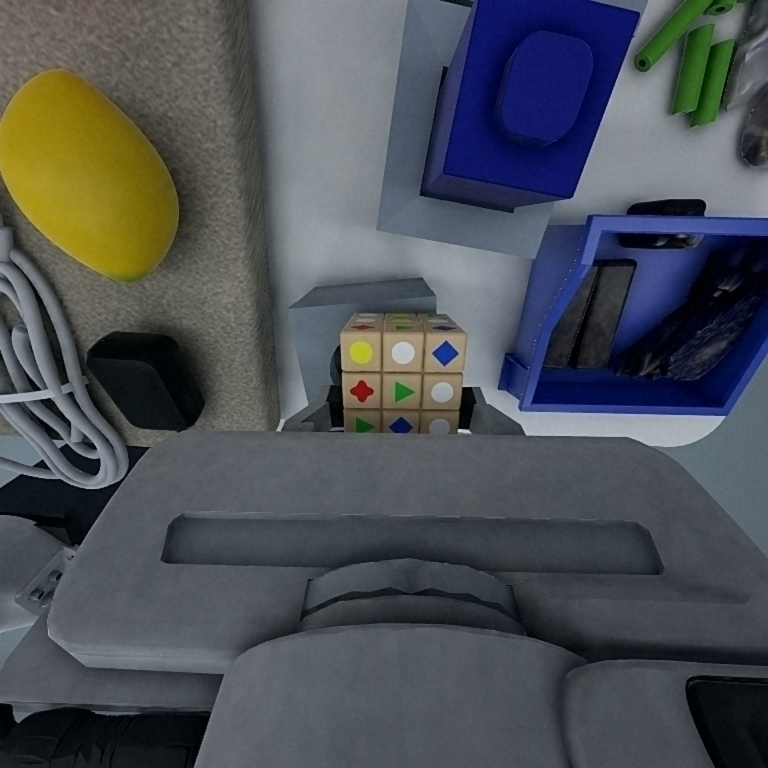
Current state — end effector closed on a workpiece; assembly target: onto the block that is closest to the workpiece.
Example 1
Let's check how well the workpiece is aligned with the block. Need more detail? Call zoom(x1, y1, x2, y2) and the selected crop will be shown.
zoom(200, 130, 580, 510)
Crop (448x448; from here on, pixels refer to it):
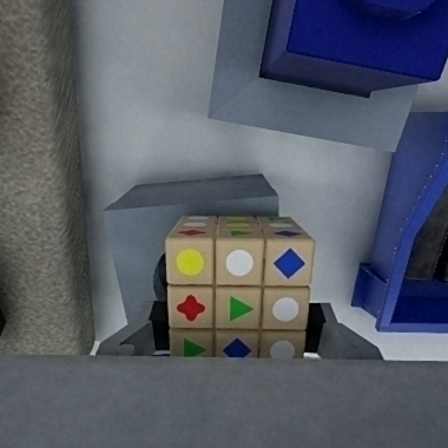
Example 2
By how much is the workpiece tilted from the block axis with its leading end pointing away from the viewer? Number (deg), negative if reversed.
5
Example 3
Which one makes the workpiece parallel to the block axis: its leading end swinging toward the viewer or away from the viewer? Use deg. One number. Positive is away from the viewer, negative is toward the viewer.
-5
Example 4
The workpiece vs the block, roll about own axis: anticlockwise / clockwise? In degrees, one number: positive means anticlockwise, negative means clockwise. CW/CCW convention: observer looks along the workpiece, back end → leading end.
-5
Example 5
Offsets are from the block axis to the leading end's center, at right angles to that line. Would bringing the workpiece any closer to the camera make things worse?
Yes
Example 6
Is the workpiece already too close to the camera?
Yes
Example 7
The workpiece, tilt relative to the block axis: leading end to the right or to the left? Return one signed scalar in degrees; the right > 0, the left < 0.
1
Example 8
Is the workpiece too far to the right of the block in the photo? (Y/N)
Y
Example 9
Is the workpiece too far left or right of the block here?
right
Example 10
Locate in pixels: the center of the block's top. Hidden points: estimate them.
(199, 284)
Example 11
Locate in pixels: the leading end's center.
(234, 268)
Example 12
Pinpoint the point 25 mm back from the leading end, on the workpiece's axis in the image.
(236, 283)
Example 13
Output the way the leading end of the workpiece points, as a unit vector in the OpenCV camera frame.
[0.02, -0.36, 0.93]
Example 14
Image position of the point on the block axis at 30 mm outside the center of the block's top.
(195, 309)
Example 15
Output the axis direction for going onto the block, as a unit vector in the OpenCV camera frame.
[0.01, -0.44, 0.90]
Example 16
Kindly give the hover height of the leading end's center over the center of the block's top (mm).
4.2 mm
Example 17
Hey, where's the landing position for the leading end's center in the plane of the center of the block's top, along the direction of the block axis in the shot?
(234, 265)
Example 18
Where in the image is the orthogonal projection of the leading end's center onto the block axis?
(198, 287)
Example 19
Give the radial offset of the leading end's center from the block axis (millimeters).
23.0 mm
